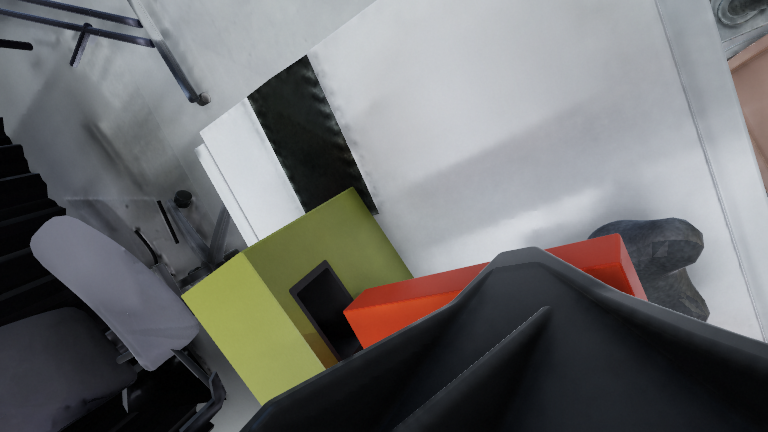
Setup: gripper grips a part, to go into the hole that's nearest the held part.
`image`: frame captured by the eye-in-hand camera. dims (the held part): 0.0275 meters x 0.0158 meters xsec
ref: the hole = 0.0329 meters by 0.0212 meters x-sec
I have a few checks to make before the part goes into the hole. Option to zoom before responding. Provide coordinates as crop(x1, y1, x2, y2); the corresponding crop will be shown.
crop(270, 202, 500, 432)
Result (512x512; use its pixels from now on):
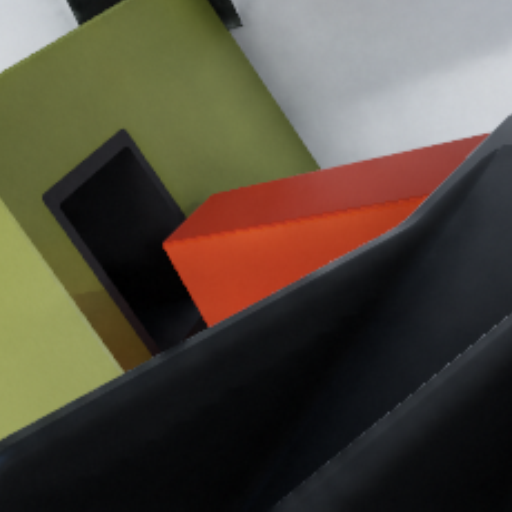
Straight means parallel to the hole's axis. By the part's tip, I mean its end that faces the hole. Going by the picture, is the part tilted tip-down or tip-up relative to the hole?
tip-up
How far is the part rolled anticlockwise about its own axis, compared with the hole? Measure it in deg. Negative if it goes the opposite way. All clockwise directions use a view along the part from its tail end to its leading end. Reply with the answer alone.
-1
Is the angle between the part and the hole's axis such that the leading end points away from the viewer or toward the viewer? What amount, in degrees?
away, 4°
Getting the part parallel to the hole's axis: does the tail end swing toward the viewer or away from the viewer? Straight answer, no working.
away
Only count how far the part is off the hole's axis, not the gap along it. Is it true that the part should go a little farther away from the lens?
No
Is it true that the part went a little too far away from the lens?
Yes
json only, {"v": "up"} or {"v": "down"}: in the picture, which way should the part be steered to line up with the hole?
{"v": "up"}
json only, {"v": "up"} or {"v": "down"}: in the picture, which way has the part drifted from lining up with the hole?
{"v": "down"}
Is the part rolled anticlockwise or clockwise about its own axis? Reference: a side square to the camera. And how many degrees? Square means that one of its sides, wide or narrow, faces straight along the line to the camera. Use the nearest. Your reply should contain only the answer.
anticlockwise, 33°
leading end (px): [223, 282]
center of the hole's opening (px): [146, 247]
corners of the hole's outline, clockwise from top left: [57, 205], [127, 144], [223, 283], [168, 361]
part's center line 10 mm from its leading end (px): [264, 277]
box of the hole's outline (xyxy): [57, 144, 223, 361]
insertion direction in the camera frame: [-0.73, 0.43, 0.54]
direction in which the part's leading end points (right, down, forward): [-0.73, 0.29, 0.62]
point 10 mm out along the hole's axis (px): [184, 231]
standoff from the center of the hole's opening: 0.9 cm
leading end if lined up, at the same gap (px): [178, 233]
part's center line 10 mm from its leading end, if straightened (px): [264, 267]
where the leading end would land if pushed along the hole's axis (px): [190, 294]
